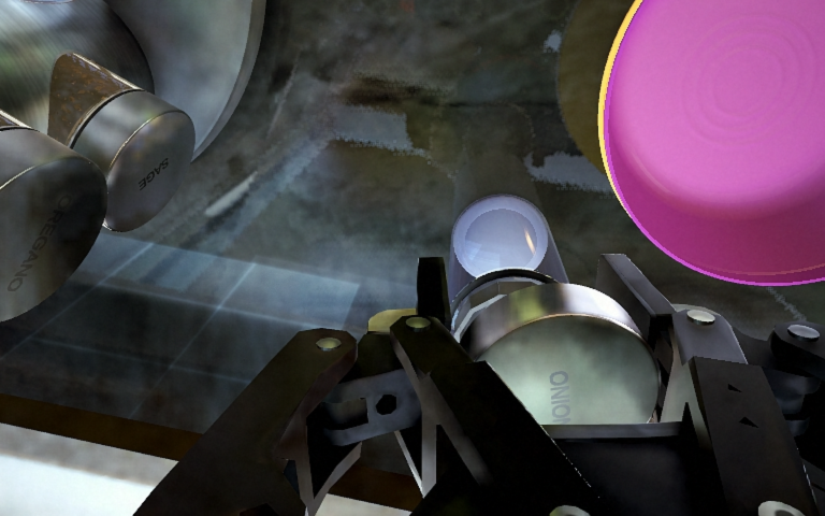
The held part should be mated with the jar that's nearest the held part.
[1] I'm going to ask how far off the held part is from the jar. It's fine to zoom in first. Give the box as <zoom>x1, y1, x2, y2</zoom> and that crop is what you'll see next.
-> <zoom>280, 40, 750, 510</zoom>
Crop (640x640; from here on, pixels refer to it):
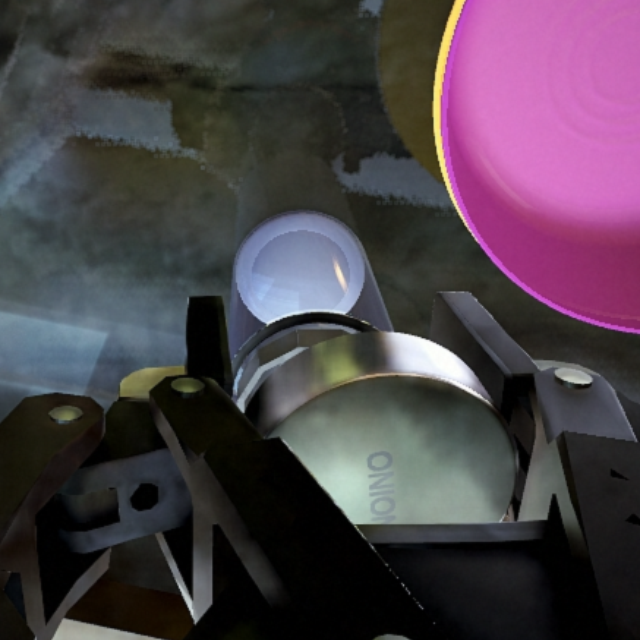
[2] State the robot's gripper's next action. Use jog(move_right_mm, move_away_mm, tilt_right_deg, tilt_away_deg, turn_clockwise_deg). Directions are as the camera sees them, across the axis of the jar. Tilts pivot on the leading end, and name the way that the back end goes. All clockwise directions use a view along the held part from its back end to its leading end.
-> jog(-7.3, 16.8, -6, -3, 0)
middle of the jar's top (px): [320, 421]
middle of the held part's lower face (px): [363, 442]
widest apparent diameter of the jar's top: 170 px
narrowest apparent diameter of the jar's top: 143 px
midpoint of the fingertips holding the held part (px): [322, 333]
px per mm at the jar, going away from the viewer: 3.9
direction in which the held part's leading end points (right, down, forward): [-0.02, -0.43, 0.90]
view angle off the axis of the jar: 32°
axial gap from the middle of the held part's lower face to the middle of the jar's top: 35.1 mm
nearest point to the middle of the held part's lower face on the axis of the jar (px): [334, 526]
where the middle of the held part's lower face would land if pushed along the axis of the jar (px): [342, 348]
